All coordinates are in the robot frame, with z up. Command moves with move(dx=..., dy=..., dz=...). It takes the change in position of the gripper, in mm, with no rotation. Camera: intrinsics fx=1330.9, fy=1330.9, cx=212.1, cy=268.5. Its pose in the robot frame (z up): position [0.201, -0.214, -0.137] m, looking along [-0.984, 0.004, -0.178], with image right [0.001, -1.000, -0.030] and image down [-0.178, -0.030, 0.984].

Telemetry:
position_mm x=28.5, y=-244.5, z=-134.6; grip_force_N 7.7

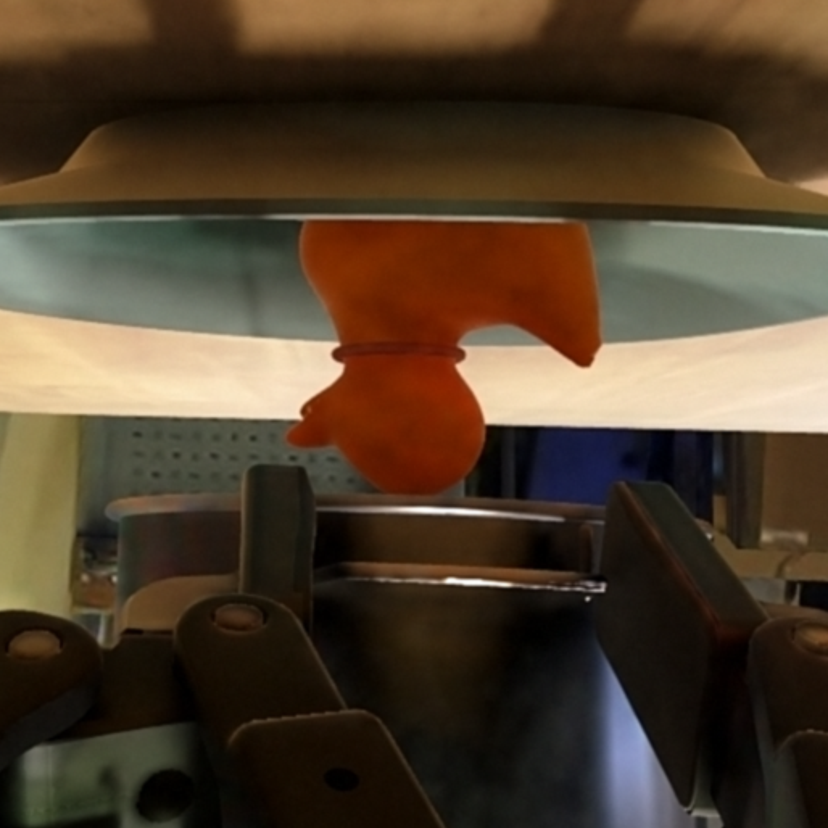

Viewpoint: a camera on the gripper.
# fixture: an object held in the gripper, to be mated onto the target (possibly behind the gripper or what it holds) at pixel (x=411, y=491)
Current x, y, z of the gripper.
x=28.5, y=-244.5, z=-134.6
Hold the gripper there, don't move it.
move(dx=0.0, dy=0.0, dz=0.0)
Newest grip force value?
7.7 N
